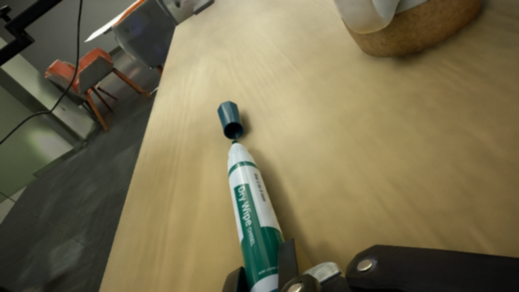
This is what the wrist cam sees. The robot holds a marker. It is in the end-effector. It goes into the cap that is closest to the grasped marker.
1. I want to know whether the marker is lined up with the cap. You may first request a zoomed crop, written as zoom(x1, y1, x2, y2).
zoom(190, 100, 290, 200)
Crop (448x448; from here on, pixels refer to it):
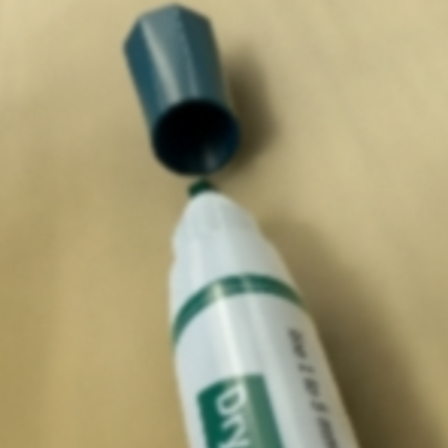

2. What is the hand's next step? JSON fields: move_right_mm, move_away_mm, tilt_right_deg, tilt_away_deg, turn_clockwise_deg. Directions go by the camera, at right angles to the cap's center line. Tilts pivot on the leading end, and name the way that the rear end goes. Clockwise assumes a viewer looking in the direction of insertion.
{"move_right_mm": 0.7, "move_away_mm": 1.8, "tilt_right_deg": 0, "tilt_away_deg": 0, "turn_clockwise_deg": 0}

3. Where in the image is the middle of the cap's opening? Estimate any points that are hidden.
(195, 137)

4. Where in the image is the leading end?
(205, 189)

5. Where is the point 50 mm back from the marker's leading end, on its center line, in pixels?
(261, 397)

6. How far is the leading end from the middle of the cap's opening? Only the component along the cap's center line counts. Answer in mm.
19 mm

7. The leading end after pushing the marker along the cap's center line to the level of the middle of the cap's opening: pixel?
(189, 129)
